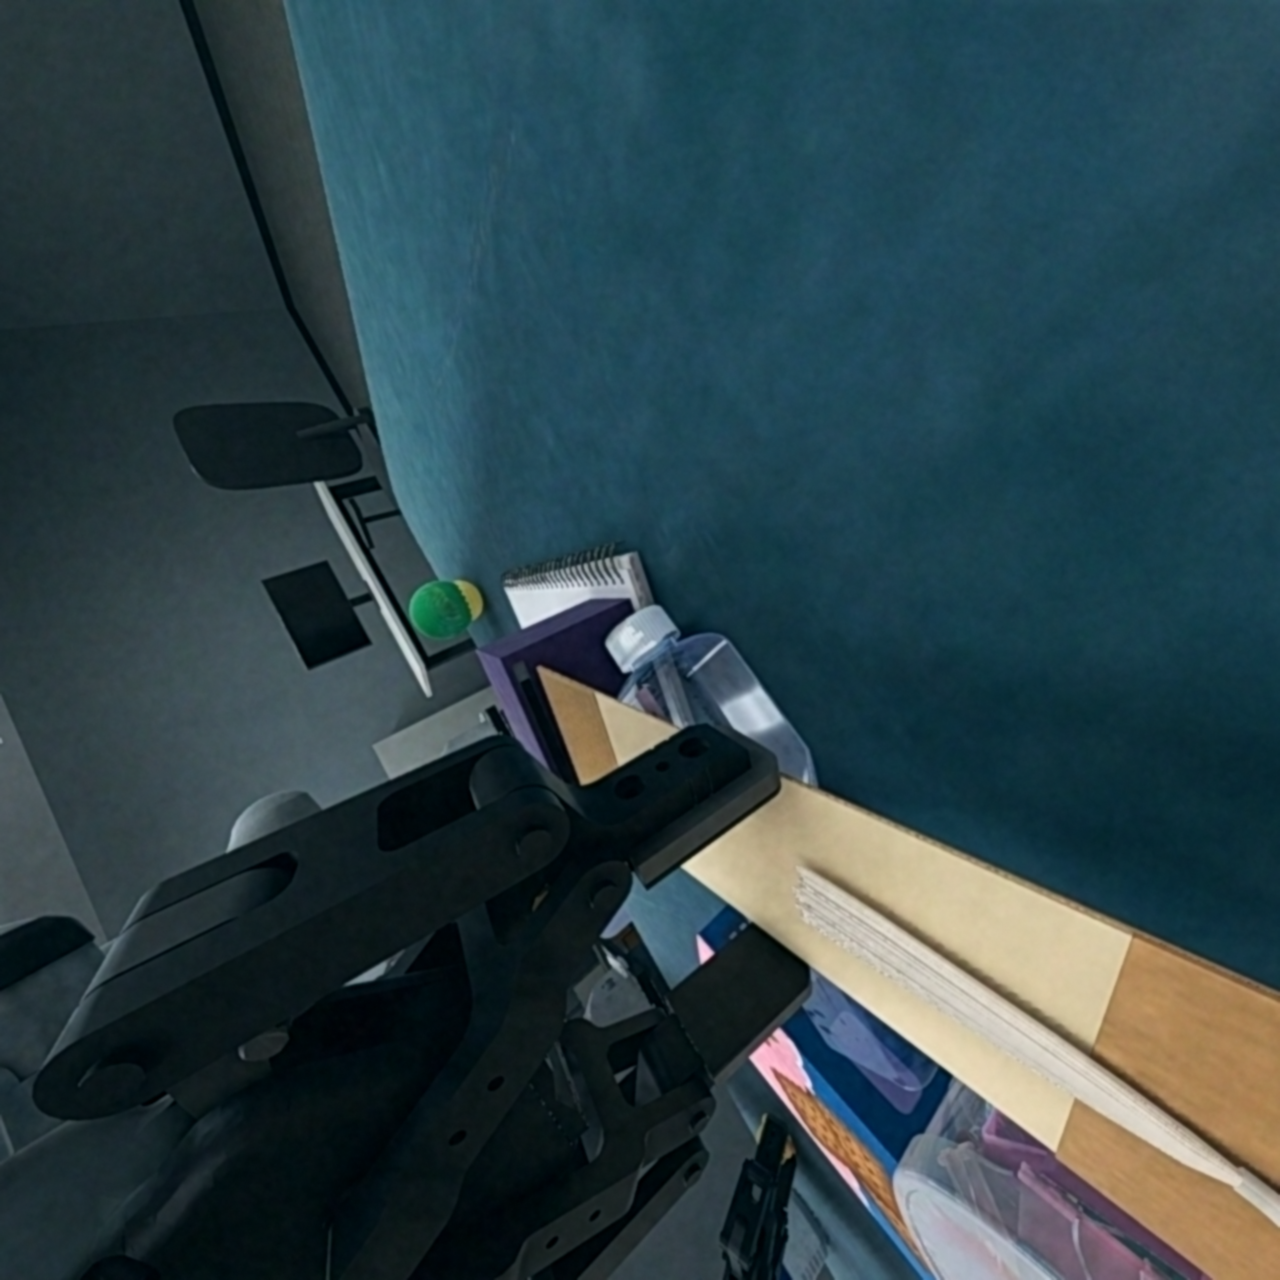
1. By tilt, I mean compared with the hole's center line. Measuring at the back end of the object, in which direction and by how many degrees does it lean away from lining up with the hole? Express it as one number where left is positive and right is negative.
-7.9°
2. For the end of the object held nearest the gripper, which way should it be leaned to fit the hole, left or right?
left
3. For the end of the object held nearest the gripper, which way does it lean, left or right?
right
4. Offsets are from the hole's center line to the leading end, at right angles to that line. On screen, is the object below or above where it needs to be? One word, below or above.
above
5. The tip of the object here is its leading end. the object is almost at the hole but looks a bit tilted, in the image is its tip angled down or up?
its tip is angled up.
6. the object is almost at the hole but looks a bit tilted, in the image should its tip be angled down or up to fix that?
its tip should be angled down.
